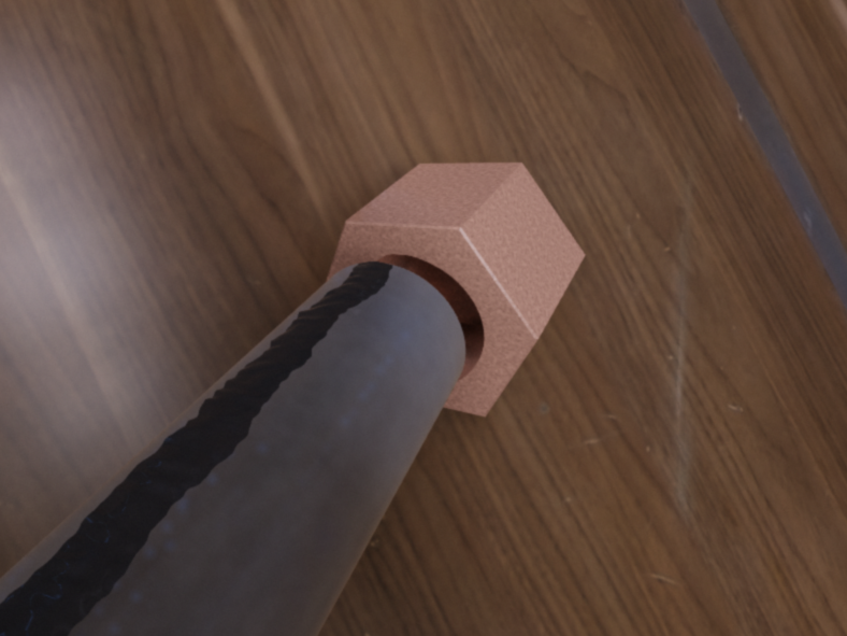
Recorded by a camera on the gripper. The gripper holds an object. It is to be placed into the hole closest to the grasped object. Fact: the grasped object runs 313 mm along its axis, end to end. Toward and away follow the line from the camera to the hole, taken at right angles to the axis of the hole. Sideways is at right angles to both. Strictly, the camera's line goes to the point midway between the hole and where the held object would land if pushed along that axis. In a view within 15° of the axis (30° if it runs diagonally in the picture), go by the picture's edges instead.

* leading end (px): [388, 335]
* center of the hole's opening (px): [415, 321]
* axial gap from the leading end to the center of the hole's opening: 27.8 mm
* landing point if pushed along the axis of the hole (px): [430, 288]
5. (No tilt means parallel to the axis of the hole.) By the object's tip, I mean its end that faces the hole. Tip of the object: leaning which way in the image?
Left
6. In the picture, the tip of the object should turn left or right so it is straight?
right
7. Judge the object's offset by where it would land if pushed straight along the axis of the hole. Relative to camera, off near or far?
Near
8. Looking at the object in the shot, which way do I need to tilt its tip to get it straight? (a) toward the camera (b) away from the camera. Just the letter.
a
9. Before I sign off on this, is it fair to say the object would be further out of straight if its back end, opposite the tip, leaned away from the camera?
No
